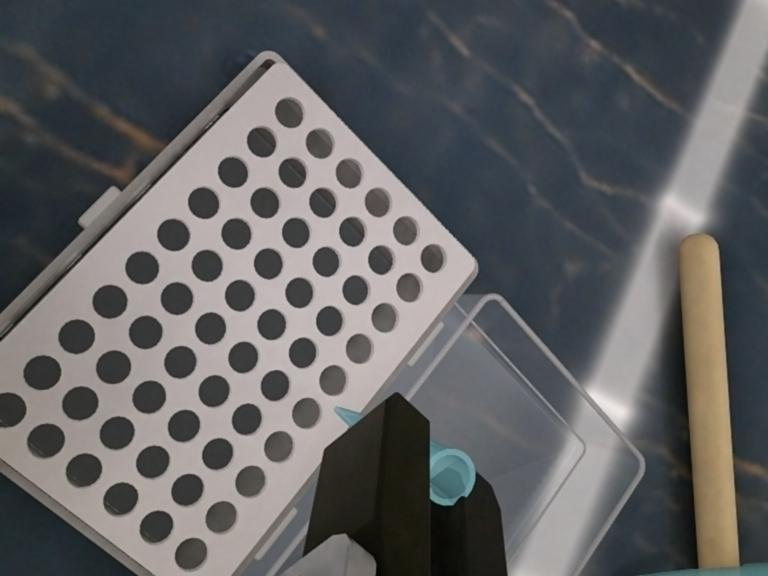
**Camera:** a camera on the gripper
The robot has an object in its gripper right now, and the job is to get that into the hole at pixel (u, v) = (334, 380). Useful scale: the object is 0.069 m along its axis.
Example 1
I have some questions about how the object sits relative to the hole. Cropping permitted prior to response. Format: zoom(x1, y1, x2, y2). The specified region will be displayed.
zoom(270, 340, 410, 480)
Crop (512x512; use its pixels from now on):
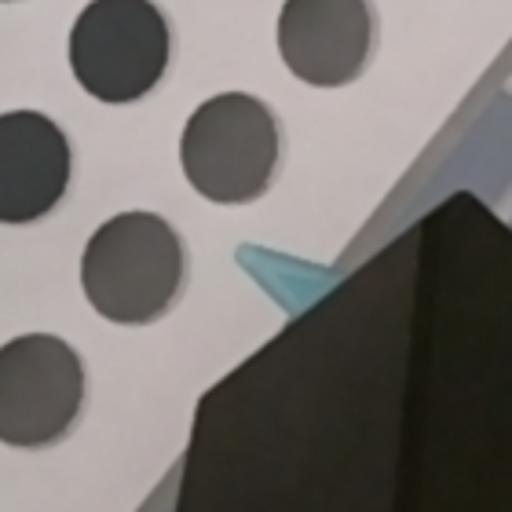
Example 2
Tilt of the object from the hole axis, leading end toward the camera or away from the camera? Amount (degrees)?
Away, 3.0 deg
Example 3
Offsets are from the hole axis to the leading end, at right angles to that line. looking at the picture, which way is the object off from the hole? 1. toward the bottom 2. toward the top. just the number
1
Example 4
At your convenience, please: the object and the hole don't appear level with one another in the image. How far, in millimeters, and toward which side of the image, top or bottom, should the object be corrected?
Toward the top, 6.7 mm
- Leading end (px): (244, 254)
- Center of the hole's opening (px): (234, 148)
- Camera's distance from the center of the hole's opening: 20.7 cm
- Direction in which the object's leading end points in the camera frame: [-0.32, -0.02, 0.95]
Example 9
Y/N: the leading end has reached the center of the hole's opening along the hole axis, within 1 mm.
No
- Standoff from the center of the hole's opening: 4.8 mm
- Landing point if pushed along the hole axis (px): (221, 246)
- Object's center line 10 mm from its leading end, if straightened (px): (297, 270)
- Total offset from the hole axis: 6.7 mm
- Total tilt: 4.8 deg
